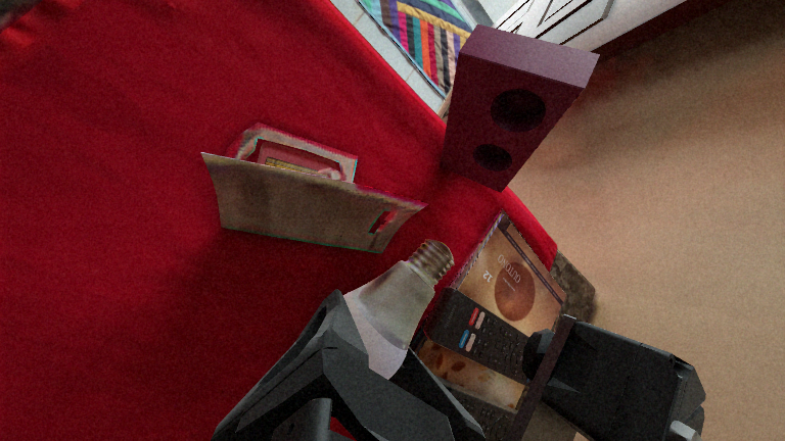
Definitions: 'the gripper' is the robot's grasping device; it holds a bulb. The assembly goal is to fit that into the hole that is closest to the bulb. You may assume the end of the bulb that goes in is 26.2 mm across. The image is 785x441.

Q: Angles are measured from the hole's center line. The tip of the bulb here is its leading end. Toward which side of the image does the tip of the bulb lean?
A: Right
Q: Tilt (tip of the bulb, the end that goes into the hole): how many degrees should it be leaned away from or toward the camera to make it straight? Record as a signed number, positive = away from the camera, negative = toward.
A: 5°
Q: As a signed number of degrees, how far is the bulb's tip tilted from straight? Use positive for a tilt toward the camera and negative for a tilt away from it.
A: +5°
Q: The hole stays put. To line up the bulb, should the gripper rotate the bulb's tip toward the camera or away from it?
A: Rotate the tip 5° away from the camera.
